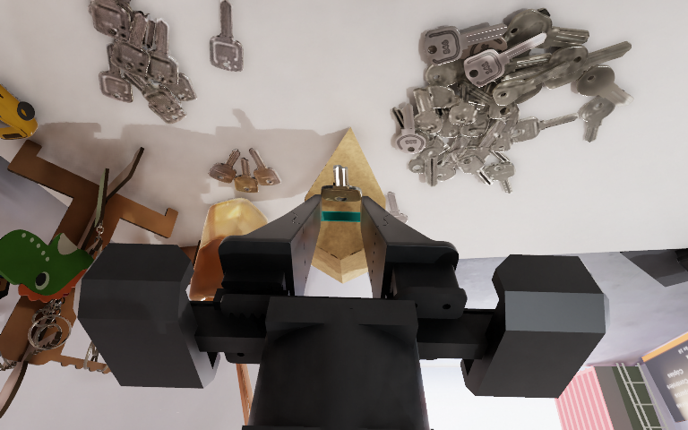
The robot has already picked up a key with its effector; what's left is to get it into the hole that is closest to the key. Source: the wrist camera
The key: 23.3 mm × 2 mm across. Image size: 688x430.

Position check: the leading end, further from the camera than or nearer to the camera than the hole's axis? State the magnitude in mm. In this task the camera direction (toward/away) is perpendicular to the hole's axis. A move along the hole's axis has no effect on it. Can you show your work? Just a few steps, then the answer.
Leading end at (342, 200), hole at (343, 216)
Gap along the axis ≈ 19.9 mm
Pushed straight in, it lands at (343, 219)
Its miss has a component of 2.8 px nearer to the camera
Scale that way ≈ 1.32 px/mm
Offset = 2.8 / 1.32 = 2.1 mm
Answer: nearer, 2.1 mm

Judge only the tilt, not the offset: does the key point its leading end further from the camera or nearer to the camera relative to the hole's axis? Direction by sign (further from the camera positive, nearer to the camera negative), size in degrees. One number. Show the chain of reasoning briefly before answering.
If it were straight, the key would be seen about 37° from end-on
It's seen about 20° from end-on
Its rear end leans 37 - 20 = 17° nearer to the camera, so its leading end points further from the camera
Answer: 17

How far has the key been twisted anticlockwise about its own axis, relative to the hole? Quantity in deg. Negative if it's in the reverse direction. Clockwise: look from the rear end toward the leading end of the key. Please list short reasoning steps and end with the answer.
Across its leading end, its midline runs from (328, 199) to (355, 201)
Matched to the hole, that would run from (328, 200) to (355, 201)
So it's rolled about 0°
Answer: 0
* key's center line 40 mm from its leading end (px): (339, 172)
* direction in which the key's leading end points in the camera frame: [0.02, 0.31, 0.95]
